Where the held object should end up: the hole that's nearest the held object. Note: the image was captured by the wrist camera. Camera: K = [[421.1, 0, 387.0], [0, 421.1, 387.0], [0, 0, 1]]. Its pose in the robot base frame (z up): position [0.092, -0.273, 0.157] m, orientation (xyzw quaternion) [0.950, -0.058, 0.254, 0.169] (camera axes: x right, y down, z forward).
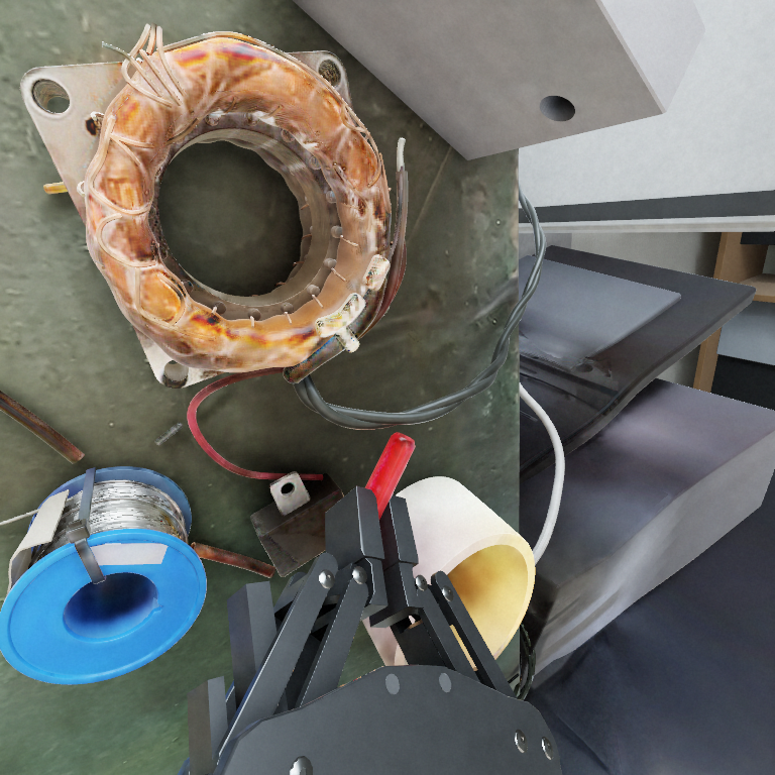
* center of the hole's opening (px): (557, 108)
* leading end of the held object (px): (405, 436)
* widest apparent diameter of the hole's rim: 37 px
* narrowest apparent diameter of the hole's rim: 25 px
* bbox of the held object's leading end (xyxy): [393, 430, 417, 443]
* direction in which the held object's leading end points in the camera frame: [0.43, -0.90, -0.07]
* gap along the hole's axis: 109 mm

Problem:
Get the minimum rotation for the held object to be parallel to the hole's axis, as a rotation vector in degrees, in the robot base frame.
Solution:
[0, 0, 1]

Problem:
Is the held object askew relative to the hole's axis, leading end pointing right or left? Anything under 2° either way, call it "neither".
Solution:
neither

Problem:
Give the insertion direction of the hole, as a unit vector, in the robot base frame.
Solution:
[0.50, 0.87, 0.00]

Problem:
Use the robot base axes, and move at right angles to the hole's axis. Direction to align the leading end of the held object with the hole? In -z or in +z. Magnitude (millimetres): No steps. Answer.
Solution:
-z, 2 mm

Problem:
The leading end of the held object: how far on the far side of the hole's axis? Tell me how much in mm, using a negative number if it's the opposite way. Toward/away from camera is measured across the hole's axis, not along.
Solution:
-3

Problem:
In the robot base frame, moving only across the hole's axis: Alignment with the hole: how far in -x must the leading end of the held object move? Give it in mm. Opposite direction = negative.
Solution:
-2
